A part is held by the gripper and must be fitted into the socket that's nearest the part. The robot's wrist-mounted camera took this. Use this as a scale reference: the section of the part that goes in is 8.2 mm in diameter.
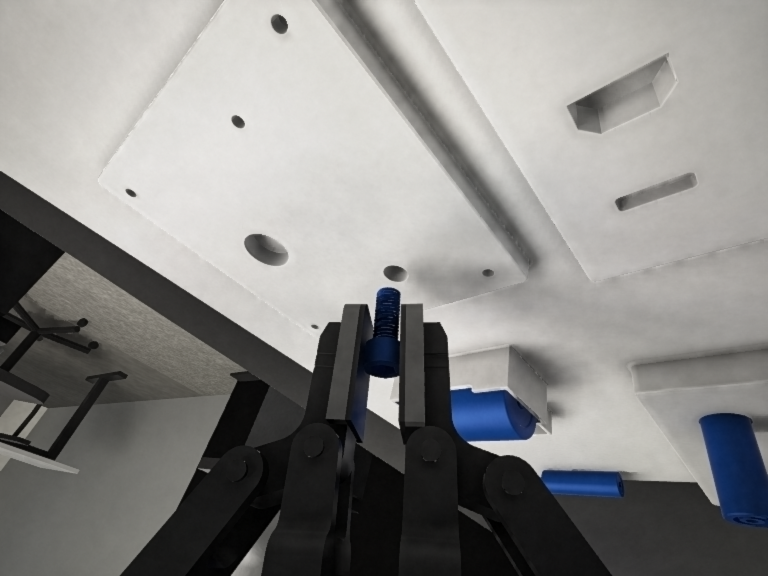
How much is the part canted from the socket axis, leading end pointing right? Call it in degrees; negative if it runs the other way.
-9
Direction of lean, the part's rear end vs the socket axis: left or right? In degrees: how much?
9° right
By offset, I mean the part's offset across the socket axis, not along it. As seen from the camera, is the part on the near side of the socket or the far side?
near
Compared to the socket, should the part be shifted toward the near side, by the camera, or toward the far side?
Toward the far side, 2 mm.
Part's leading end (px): (388, 293)
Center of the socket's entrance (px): (395, 274)
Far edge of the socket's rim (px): (393, 281)
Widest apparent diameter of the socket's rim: 25 px
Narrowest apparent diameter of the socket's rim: 15 px
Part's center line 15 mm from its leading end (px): (386, 331)
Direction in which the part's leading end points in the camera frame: [0.07, -0.81, 0.59]
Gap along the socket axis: 10 mm
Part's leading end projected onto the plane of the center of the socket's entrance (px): (394, 270)
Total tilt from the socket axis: 9°
